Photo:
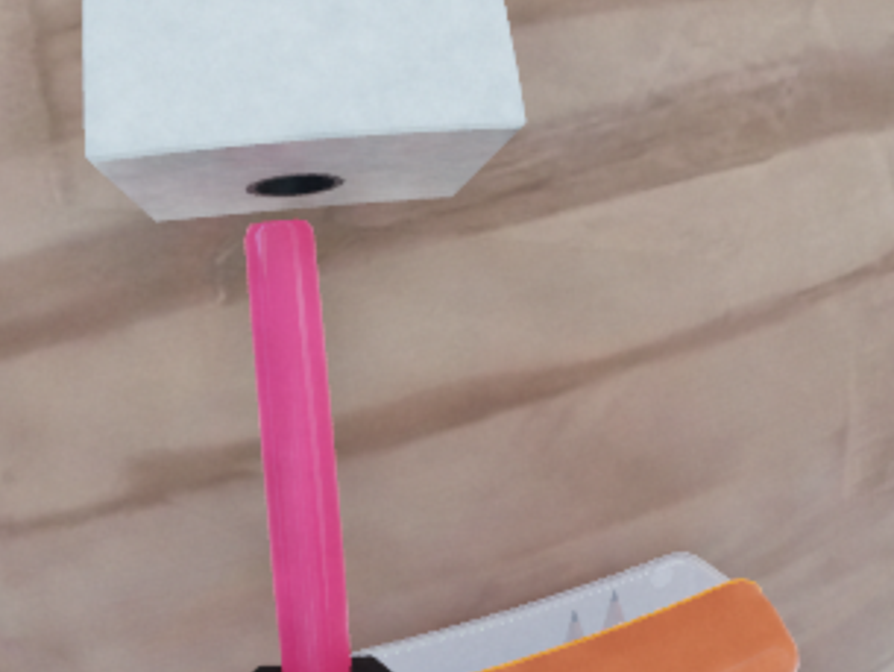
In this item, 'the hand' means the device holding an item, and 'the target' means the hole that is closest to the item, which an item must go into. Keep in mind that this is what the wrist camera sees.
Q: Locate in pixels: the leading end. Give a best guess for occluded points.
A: [278, 223]
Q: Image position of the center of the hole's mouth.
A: [294, 186]
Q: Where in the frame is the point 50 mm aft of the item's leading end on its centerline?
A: [308, 574]
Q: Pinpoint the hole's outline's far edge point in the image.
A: [295, 194]
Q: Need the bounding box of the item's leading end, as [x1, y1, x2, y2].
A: [243, 218, 312, 228]
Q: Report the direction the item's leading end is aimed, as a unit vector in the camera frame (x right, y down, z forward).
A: [-0.09, -1.00, -0.02]
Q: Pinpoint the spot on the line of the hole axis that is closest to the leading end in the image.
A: [298, 229]
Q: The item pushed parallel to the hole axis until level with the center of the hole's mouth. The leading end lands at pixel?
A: [274, 177]
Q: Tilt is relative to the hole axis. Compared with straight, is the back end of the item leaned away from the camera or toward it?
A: Away from the camera
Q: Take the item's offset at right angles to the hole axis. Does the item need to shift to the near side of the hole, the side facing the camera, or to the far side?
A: far
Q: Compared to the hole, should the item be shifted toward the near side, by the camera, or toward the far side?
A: Toward the far side, 6.2 mm.
